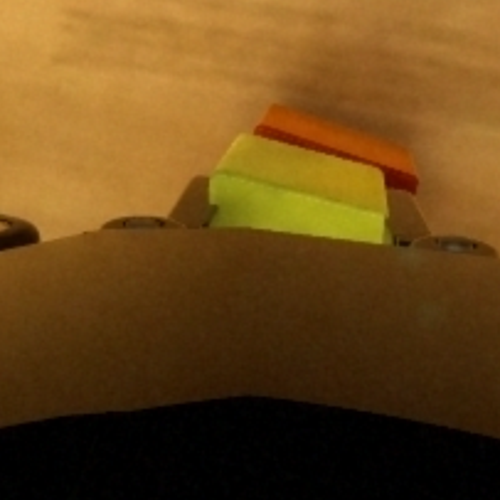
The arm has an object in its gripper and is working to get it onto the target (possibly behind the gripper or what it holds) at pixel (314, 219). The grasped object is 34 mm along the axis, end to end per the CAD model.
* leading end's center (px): (305, 222)
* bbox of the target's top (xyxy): [210, 121, 422, 315]
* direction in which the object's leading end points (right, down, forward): [0.07, -0.17, 0.98]

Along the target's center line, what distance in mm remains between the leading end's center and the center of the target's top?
Can't tell exactly from nearly end-on: roughly 0 to 8 mm. A side view would help.
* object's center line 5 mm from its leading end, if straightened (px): (304, 229)
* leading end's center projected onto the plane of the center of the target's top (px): (305, 221)

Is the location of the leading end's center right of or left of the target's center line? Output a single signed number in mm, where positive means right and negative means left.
-2
